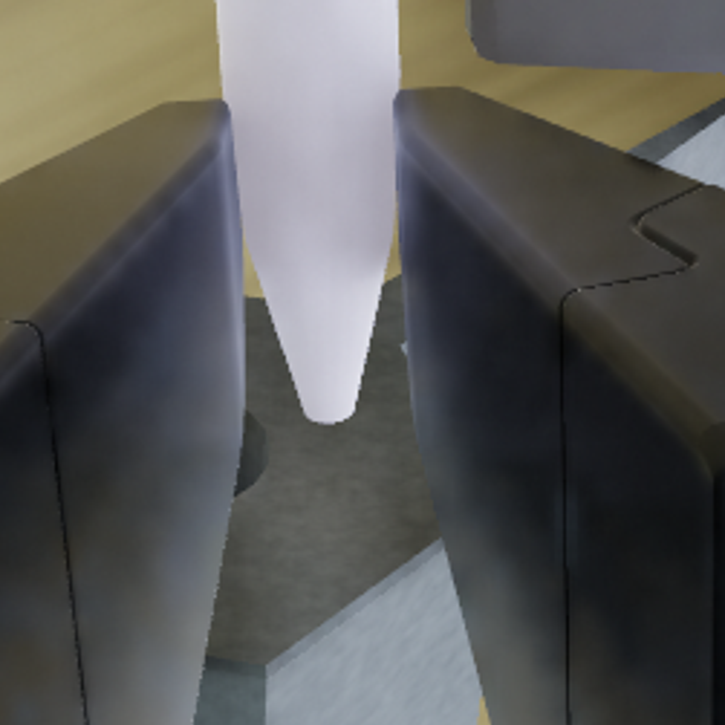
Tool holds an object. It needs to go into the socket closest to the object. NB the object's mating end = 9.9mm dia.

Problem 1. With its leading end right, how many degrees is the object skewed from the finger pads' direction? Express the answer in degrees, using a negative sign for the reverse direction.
-1

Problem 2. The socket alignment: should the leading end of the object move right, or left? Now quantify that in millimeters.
Left, 9.5 mm

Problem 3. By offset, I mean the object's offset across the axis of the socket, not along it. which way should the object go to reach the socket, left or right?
left

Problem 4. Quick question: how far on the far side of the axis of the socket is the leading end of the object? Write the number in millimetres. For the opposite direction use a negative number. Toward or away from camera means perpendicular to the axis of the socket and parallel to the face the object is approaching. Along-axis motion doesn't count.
-6.8

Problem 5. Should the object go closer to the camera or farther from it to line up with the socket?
Farther

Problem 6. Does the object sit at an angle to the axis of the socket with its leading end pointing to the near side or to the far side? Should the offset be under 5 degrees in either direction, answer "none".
none

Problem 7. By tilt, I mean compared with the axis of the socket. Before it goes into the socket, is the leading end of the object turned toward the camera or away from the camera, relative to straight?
toward

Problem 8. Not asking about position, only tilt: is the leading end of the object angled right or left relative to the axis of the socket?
Right

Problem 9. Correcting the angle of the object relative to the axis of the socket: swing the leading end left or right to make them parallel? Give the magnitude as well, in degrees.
Left, 5 degrees

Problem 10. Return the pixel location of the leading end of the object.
(329, 408)

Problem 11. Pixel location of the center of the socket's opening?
(172, 448)

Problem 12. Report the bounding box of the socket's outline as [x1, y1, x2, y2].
[74, 390, 269, 510]

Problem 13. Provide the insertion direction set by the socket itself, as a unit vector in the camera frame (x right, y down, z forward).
[-0.06, 0.91, 0.42]

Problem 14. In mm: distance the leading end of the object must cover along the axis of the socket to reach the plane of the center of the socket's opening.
8.4 mm

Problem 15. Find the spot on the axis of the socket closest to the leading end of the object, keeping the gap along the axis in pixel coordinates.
(175, 337)

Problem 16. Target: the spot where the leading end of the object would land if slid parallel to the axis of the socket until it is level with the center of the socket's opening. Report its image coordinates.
(322, 522)
